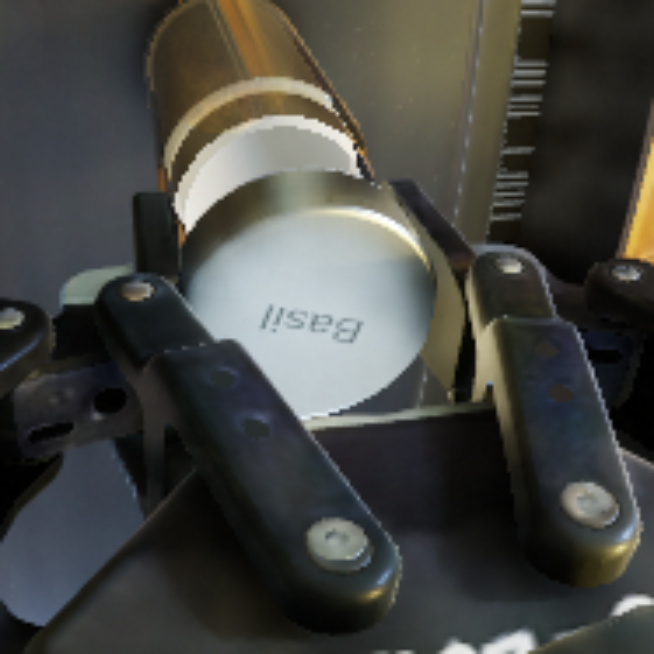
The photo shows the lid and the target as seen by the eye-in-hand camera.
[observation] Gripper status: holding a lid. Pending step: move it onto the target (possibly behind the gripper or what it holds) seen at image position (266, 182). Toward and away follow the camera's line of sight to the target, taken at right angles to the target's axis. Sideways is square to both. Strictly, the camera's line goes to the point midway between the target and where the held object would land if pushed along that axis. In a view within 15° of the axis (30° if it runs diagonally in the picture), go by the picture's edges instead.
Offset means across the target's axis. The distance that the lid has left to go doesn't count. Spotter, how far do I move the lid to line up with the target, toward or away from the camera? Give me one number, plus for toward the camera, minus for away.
+4 mm

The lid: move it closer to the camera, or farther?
Closer

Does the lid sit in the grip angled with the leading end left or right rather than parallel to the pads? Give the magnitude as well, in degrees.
0.5° right

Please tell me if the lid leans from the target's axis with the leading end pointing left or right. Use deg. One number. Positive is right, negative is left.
0.4

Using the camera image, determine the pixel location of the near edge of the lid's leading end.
(260, 174)

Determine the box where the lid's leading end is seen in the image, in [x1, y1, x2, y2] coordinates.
[172, 166, 415, 372]

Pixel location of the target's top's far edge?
(295, 265)

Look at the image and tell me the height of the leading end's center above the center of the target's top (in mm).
29

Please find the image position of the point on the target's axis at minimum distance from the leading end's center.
(293, 258)

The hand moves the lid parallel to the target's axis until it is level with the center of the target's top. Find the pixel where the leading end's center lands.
(269, 199)
